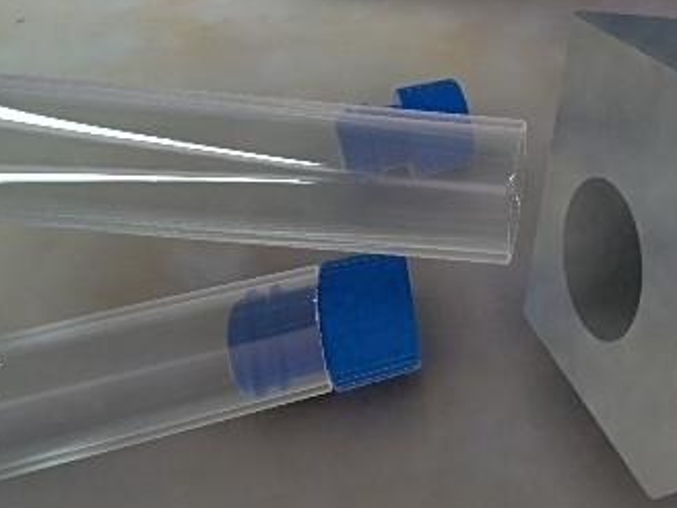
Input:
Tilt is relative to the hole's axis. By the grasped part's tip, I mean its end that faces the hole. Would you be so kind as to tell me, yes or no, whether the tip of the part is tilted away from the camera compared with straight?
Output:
No
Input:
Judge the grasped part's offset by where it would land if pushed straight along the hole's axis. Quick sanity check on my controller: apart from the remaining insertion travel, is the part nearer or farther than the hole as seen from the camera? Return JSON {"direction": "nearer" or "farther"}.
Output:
{"direction": "farther"}
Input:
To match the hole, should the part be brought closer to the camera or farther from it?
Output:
Closer
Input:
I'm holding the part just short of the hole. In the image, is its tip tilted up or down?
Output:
Down
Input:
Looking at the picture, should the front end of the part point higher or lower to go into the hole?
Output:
higher
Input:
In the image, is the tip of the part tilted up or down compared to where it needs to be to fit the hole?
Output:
down
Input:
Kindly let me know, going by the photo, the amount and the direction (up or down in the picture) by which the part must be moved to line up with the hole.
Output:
Down, 7.8 mm
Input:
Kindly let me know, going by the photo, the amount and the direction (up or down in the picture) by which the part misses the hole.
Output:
Up, 7.8 mm
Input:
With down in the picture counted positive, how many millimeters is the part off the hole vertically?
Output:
-7.8 mm
